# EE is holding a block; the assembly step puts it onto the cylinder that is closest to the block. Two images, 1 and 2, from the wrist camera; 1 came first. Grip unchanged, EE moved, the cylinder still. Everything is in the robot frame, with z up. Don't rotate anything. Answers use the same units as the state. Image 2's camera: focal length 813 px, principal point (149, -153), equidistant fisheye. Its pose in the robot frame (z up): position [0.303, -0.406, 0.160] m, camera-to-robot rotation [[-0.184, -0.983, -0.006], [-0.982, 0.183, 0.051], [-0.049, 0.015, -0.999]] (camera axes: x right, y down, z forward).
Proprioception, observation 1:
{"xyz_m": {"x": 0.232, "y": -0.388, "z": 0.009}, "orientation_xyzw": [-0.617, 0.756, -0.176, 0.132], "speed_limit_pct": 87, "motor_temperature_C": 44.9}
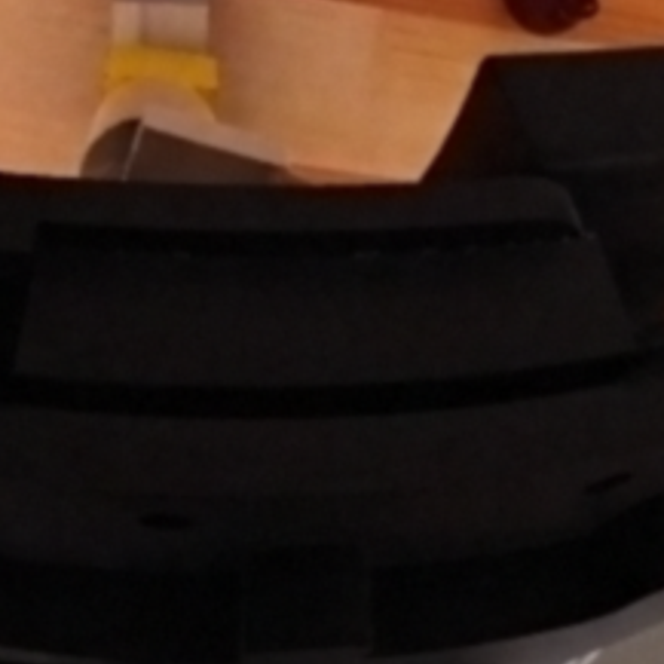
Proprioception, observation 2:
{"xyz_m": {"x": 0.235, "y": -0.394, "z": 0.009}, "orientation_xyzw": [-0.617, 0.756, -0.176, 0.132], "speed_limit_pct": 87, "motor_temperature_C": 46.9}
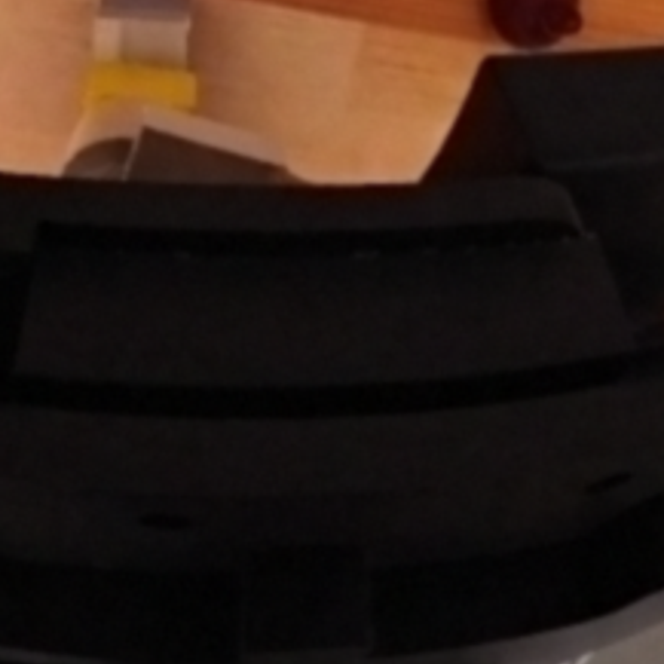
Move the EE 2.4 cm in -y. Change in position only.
{"x": 0.000, "y": -0.024, "z": 0.000}
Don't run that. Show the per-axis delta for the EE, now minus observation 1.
{"x": 0.003, "y": -0.006, "z": 0.000}
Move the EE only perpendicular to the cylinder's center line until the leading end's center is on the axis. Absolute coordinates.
{"x": 0.232, "y": -0.378, "z": 0.009}
